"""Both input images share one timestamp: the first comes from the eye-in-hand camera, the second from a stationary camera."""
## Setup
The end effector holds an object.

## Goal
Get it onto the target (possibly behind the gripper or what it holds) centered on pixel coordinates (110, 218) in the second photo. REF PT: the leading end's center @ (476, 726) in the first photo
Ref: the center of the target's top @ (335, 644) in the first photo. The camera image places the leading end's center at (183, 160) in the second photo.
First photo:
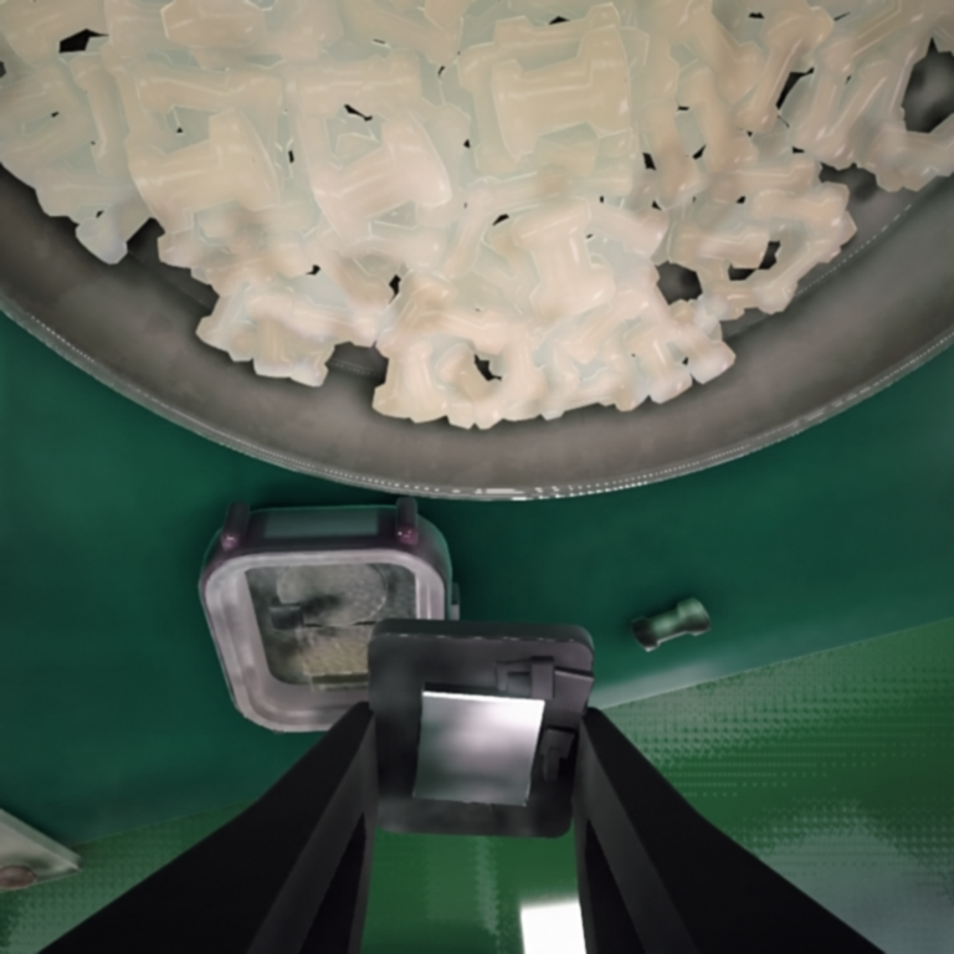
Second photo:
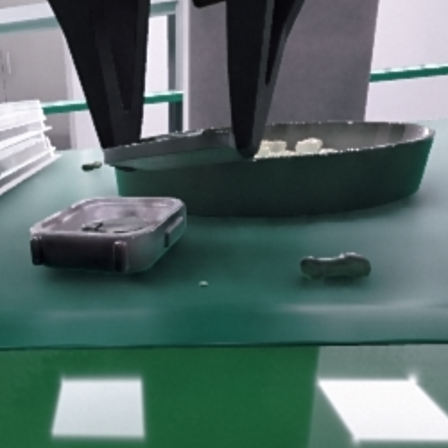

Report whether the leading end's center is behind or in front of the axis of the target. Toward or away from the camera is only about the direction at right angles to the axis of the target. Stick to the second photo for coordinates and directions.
in front
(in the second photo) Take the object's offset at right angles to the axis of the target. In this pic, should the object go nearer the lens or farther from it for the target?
Farther
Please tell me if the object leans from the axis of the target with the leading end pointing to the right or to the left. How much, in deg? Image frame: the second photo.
1° right
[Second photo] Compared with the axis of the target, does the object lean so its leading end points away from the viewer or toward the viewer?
toward
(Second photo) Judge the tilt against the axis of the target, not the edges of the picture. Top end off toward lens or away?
away
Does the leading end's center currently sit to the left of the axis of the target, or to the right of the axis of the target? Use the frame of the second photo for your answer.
right
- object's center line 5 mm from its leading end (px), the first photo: (476, 754)
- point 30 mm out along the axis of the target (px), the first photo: (321, 840)
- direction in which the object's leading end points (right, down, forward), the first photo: [0.01, -0.48, 0.88]
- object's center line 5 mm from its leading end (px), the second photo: (182, 140)
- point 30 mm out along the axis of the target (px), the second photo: (104, 107)
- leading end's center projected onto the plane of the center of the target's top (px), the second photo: (183, 220)
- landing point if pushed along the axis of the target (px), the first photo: (468, 637)
